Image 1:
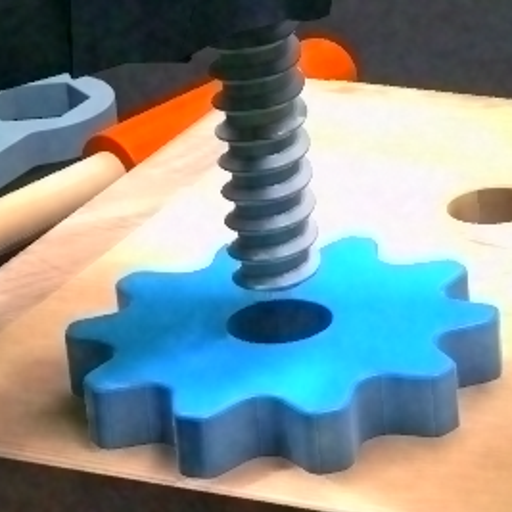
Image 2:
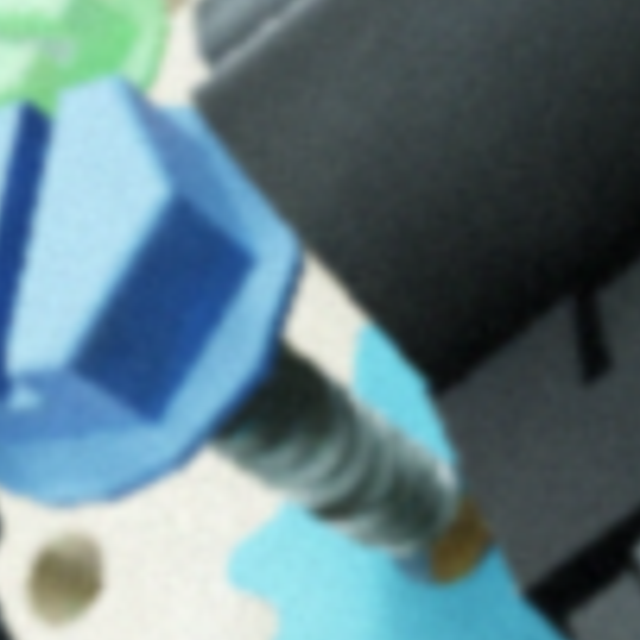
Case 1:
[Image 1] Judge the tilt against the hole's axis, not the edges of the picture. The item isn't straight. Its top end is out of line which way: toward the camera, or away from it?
toward
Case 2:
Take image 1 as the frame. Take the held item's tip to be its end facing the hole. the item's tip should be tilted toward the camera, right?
yes
